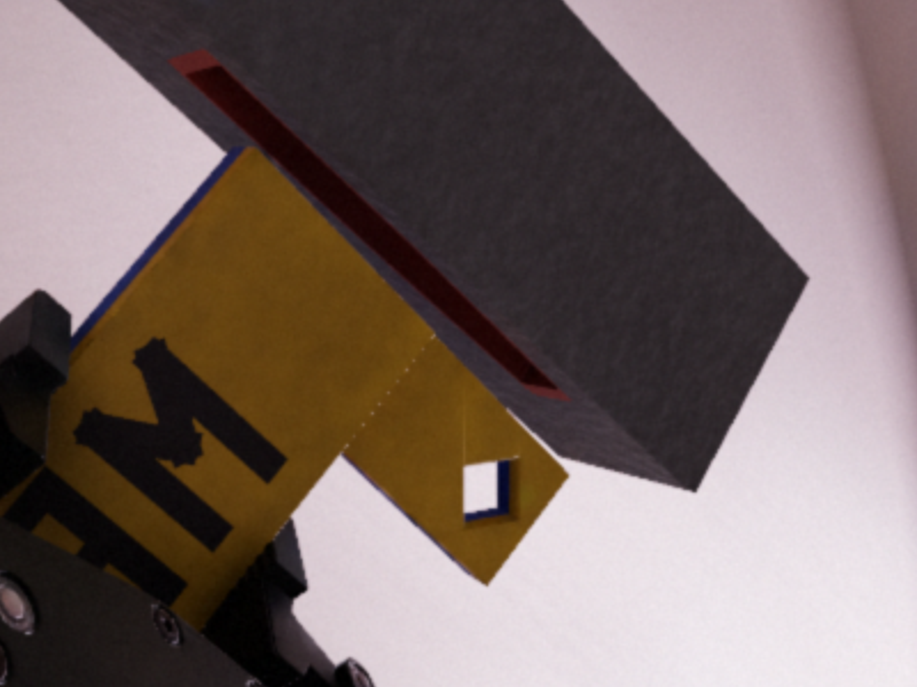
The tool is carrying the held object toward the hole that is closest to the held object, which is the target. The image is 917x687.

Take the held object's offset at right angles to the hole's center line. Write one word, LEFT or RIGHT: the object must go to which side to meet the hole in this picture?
LEFT

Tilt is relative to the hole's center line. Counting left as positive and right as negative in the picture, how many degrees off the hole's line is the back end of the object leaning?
6°

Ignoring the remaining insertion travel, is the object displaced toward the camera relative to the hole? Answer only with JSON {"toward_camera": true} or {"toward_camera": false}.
{"toward_camera": true}

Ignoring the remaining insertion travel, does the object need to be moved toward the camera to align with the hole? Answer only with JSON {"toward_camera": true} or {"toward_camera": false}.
{"toward_camera": false}

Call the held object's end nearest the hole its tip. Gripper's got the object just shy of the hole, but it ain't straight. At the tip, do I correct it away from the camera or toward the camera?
Away

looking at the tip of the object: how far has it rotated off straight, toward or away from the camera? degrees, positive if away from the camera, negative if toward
-3°

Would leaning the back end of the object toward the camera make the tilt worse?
No
